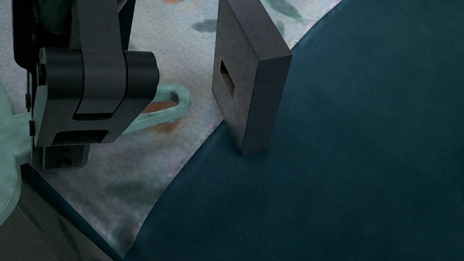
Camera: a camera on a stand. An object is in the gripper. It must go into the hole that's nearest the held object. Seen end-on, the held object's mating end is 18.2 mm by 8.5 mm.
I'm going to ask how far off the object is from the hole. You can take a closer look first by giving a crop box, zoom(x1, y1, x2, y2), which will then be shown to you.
zoom(120, 0, 260, 140)
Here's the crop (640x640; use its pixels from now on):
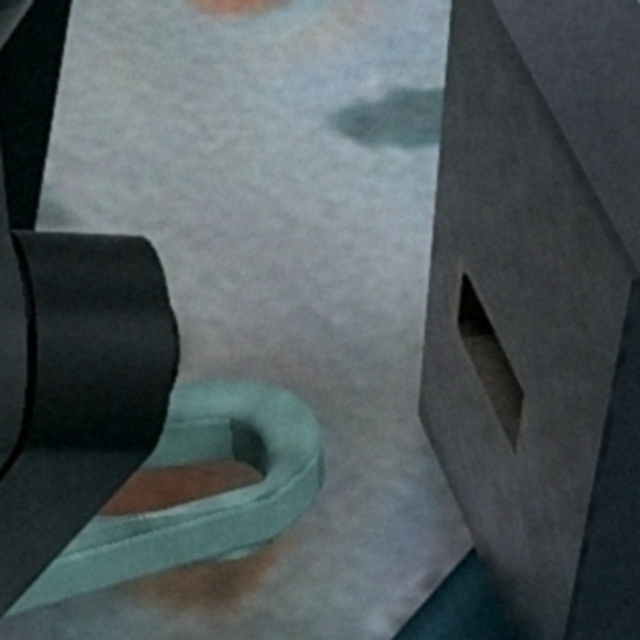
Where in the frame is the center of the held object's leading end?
[320, 440]
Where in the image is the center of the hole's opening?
[489, 359]
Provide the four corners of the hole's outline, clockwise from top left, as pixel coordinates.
[463, 263], [524, 392], [515, 455], [456, 328]
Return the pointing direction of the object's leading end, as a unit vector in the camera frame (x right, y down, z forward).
[0.94, -0.24, 0.26]
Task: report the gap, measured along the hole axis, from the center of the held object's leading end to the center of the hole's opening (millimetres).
20 mm
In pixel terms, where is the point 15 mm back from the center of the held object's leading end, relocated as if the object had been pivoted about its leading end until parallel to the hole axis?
[180, 468]
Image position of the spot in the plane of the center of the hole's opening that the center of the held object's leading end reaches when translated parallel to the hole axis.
[496, 404]
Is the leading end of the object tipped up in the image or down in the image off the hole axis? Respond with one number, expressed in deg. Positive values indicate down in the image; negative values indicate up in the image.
-1.4
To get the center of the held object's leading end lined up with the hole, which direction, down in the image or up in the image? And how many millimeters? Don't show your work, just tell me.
Up, 5 mm
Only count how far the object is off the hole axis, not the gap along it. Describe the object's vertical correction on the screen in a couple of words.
Move it up
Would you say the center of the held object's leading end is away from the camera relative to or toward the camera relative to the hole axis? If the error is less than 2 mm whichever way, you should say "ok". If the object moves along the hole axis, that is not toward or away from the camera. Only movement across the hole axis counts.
ok
